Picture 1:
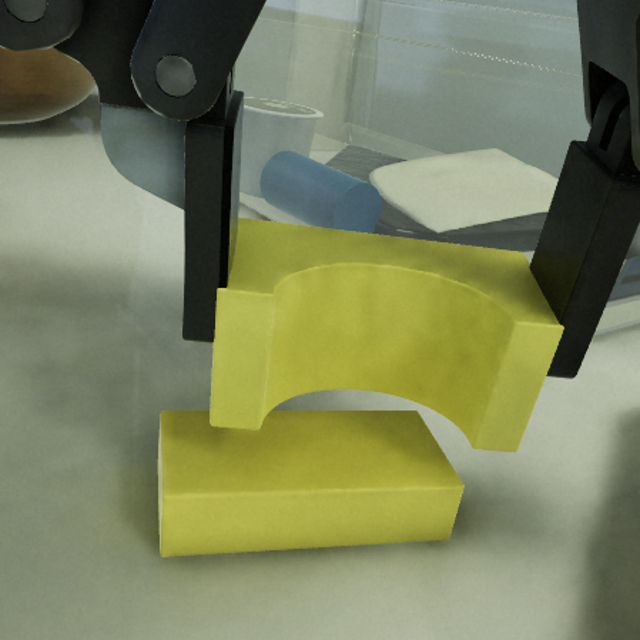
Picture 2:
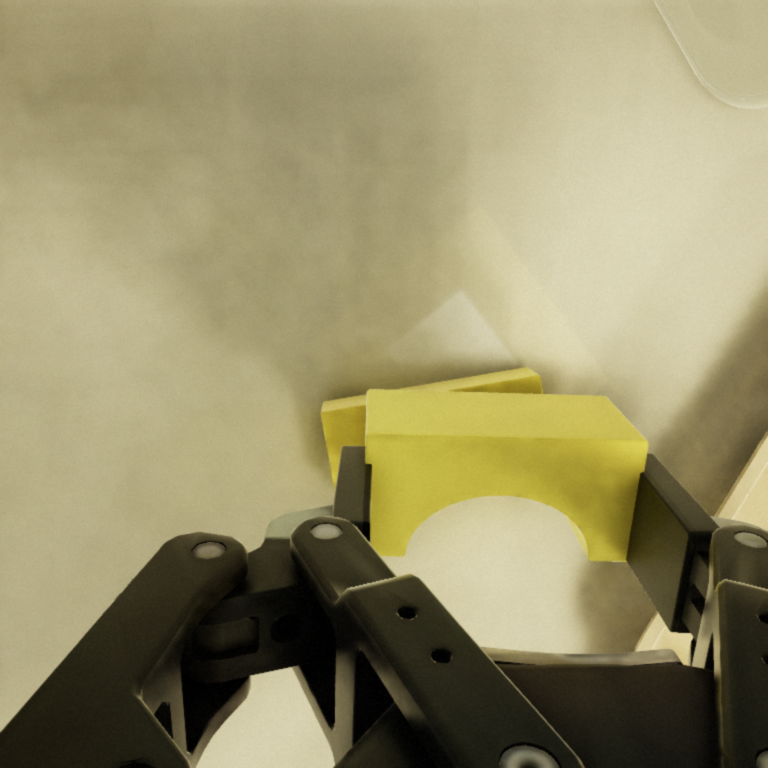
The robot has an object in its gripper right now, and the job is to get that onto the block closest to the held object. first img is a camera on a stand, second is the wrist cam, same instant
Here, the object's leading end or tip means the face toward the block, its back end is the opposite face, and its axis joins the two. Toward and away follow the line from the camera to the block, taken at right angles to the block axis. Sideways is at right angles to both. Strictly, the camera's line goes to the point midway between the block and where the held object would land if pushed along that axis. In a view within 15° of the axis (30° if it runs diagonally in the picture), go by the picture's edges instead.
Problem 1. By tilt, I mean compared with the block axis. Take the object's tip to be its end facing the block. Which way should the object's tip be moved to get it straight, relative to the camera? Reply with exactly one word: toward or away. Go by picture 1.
toward
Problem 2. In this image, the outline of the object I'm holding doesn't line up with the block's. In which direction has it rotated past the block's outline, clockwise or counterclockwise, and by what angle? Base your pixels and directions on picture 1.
Clockwise, 11°.
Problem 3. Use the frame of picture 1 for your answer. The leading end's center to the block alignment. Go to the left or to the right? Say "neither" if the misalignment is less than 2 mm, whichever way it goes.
Left
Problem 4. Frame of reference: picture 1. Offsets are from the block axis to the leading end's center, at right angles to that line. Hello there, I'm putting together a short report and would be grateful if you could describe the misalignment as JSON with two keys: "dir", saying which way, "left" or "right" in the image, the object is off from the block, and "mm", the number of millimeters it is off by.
{"dir": "right", "mm": 9.0}
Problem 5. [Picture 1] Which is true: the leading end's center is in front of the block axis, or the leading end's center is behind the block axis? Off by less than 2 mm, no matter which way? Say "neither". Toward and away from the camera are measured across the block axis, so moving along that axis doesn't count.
Behind
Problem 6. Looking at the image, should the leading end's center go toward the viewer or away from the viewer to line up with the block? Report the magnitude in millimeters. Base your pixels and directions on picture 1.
4.7 mm toward
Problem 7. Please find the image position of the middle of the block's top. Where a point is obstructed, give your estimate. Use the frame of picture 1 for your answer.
(309, 446)
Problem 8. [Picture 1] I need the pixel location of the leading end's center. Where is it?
(363, 394)
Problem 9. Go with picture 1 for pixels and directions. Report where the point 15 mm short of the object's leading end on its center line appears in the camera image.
(375, 333)
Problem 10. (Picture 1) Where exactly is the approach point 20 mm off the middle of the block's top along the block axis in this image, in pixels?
(323, 361)
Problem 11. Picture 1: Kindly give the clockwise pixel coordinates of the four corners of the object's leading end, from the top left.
(226, 340), (487, 367), (518, 454), (208, 427)
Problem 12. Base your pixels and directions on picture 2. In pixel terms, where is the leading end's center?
(482, 446)
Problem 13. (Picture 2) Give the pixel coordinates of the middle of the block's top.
(439, 446)
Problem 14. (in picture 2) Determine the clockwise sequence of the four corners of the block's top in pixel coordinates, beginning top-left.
(318, 412), (542, 373), (555, 479), (338, 516)
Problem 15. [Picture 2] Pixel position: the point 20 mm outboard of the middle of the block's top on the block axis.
(448, 468)
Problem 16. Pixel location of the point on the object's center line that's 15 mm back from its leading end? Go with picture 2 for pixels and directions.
(492, 471)
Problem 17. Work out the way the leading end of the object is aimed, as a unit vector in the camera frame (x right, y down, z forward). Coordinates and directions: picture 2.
[-0.02, -0.31, 0.95]
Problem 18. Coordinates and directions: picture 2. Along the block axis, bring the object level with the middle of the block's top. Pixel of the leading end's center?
(475, 434)
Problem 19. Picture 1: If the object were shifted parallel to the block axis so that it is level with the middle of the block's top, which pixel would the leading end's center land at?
(354, 441)
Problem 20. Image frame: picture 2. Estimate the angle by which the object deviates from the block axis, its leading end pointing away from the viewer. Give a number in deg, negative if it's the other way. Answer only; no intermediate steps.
-6
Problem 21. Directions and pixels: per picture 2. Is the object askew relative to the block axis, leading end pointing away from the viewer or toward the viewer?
Toward
